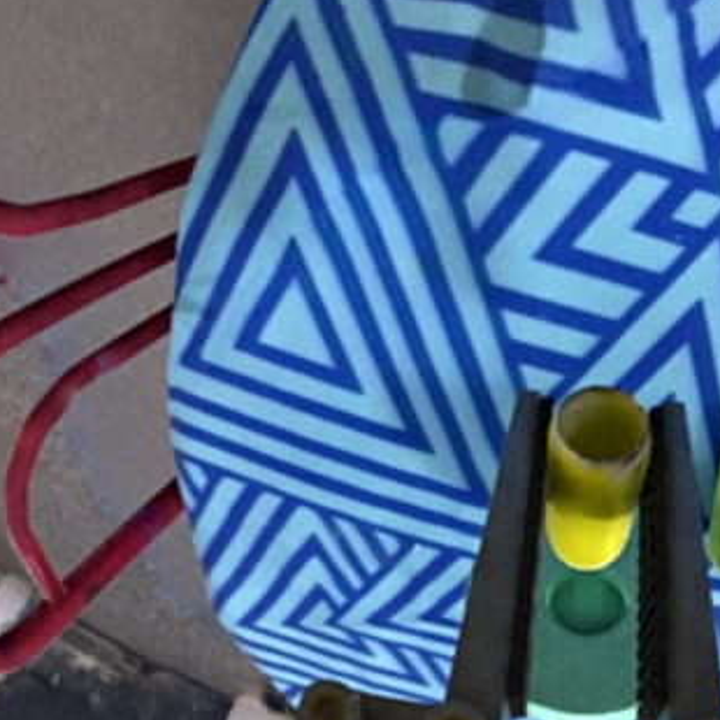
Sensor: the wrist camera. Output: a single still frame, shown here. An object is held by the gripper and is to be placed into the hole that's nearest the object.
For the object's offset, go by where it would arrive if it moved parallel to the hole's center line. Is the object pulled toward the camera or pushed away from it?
pushed

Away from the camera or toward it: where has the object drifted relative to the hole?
Away from it

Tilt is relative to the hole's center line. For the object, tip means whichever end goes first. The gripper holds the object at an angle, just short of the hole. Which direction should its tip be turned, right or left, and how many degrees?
Right, 3 degrees

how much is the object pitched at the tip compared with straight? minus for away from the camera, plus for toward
-5°
